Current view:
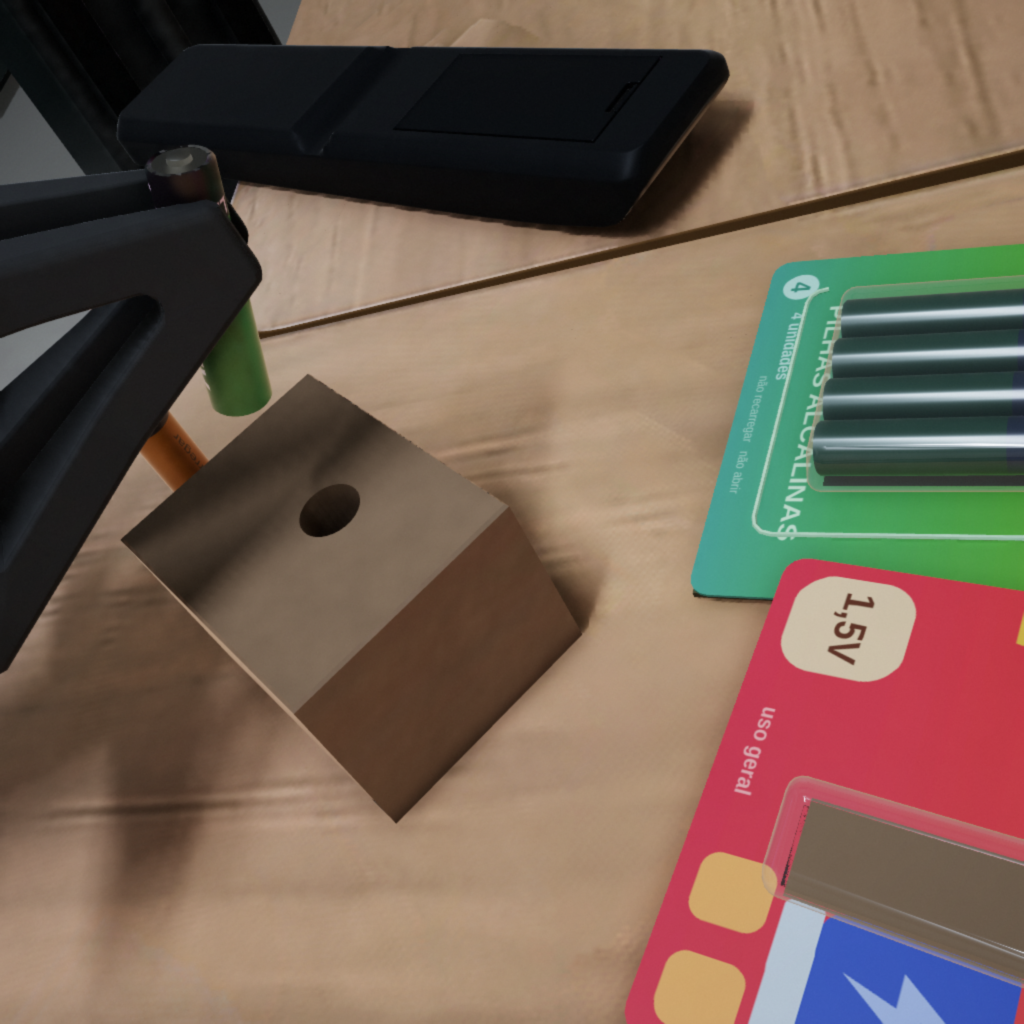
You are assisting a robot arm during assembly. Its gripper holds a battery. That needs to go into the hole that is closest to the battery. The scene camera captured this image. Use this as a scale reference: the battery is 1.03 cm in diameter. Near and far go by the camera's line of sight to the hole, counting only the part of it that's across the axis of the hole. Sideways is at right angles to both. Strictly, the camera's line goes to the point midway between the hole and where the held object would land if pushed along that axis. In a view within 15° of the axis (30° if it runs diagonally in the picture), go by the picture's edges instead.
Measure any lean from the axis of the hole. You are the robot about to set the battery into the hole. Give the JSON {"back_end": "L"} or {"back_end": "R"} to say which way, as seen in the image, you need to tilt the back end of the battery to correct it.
{"back_end": "L"}
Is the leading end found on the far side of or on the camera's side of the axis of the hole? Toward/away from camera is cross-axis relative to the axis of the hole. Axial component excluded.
far side
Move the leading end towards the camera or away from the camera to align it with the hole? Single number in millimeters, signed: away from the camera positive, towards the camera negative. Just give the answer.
-7
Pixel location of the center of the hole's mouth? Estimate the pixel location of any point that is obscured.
(329, 510)
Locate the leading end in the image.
(242, 399)
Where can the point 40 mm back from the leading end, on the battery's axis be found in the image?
(185, 181)
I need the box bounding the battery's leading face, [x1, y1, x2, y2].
[211, 380, 272, 418]
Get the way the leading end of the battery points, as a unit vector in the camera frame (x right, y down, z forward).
[0.07, 0.73, 0.68]
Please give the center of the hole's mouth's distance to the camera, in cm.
23.4 cm
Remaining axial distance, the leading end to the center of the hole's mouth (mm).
25 mm
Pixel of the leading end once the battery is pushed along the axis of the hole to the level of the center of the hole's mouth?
(311, 493)
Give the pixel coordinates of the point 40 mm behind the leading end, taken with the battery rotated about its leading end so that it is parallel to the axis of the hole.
(104, 213)
